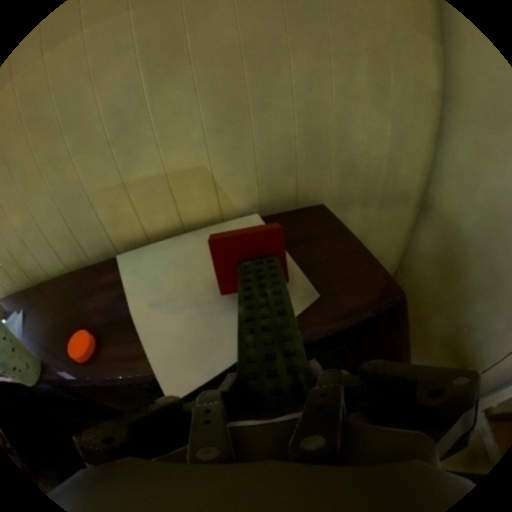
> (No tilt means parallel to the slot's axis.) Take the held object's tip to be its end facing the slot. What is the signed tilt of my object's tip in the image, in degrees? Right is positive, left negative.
6.1°
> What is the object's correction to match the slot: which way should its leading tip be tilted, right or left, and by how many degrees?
Left, 6.1 degrees
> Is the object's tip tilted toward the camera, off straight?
Yes.
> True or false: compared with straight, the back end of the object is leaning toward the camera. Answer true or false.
false
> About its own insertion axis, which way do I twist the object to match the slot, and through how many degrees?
Clockwise, through 3.1 degrees.
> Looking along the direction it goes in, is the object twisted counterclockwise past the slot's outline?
Yes.
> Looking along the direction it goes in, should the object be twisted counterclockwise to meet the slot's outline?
No.
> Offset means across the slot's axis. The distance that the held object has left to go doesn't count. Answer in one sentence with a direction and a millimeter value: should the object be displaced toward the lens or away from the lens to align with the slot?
It should be displaced 6.4 mm away from the lens.
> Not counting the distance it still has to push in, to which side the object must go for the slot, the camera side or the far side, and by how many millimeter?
To the far side, 6.4 mm.
